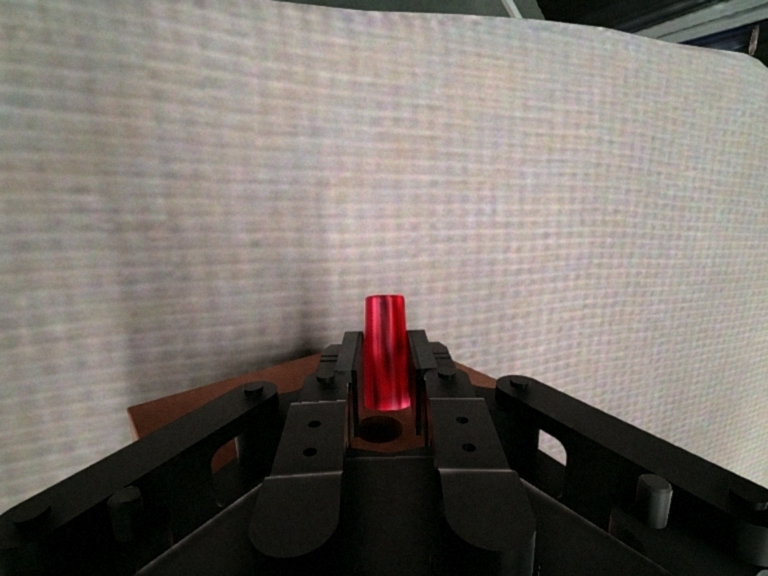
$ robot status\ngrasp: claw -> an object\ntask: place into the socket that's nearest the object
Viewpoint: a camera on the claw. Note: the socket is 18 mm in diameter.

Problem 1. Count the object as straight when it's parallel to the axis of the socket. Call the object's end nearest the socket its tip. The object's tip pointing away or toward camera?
toward
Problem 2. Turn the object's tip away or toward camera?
away
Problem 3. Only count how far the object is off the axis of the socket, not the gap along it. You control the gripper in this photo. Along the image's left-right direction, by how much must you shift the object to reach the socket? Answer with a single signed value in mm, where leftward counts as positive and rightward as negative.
+3 mm
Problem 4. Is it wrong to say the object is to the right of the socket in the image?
No
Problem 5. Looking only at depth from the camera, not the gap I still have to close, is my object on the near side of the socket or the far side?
It's on the far side.
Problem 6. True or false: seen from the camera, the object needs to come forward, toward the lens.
True
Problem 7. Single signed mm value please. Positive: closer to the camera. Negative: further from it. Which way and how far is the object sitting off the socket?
-2
